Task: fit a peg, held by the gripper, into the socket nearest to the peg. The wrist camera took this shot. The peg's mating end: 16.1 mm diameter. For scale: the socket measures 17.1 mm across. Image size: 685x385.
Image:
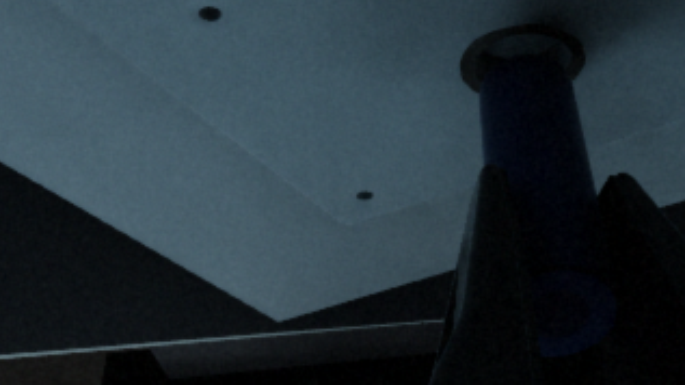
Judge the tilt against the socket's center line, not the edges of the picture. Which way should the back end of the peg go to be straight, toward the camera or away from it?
Away from the camera, by 20°.

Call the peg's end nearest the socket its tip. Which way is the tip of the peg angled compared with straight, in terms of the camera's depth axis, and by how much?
Away from the camera, 20°
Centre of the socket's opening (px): (523, 64)
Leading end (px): (525, 92)
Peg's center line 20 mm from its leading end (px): (537, 166)
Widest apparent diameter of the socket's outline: 99 px
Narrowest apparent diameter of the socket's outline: 59 px
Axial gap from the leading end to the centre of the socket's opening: 5.9 mm
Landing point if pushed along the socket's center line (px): (522, 65)
